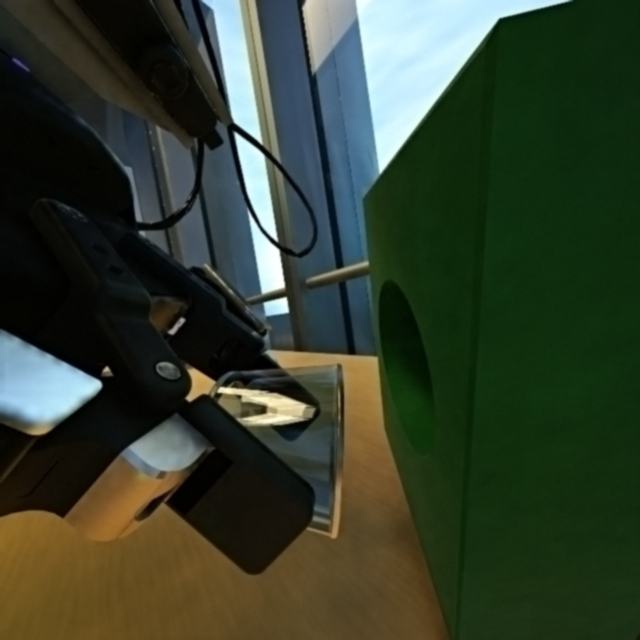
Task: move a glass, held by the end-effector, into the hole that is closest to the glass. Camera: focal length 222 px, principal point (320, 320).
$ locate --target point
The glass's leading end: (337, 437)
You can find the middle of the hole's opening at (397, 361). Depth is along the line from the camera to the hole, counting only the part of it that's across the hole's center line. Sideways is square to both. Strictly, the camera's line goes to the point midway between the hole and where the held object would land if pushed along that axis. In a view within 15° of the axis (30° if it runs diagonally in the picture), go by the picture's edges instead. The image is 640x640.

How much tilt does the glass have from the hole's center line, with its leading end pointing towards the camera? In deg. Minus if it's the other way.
-6
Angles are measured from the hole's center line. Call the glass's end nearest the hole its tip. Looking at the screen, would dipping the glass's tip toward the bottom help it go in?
No
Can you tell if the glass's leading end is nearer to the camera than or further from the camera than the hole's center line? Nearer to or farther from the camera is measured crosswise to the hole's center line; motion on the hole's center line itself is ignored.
Further
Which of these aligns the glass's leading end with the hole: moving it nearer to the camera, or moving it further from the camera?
Nearer
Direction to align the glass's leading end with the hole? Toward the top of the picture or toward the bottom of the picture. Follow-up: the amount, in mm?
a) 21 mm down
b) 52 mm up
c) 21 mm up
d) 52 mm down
c
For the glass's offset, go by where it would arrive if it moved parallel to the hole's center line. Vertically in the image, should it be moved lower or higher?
Higher
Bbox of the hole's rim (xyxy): [378, 279, 435, 457]
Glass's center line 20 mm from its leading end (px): (279, 432)
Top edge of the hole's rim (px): (380, 289)
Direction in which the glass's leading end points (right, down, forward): [1.00, 0.06, -0.04]
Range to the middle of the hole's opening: 7.9 cm
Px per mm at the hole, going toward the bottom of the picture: 3.1
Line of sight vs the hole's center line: 77°
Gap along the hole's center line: 23 mm
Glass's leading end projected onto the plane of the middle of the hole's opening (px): (407, 430)
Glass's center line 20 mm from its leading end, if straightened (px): (280, 443)
